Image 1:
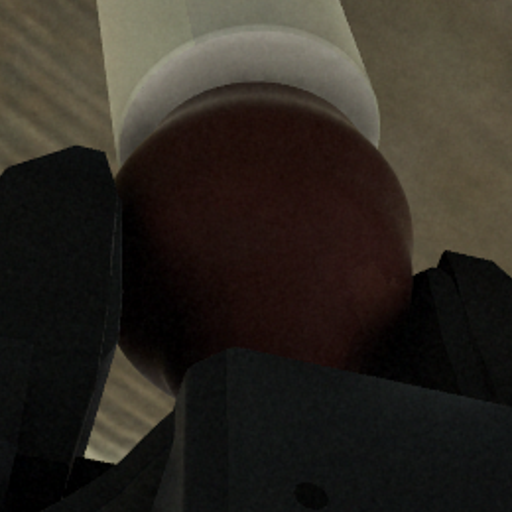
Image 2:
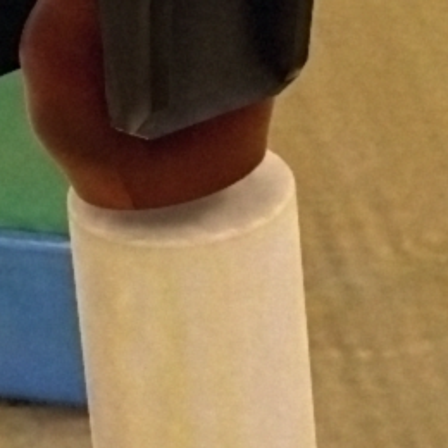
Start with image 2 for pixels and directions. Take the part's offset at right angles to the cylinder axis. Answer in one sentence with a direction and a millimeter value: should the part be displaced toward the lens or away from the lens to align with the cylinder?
It should be displaced 1 mm away from the lens.
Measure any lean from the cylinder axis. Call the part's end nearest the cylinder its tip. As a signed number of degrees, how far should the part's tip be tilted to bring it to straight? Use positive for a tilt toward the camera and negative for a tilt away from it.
-4.1°
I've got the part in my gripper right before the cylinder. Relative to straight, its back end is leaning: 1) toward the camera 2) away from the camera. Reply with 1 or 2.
2
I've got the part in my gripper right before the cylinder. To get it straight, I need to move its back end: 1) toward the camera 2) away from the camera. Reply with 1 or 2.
1
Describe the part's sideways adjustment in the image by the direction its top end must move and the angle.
Right, 7.0°
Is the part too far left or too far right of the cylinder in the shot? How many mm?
Left, 1 mm
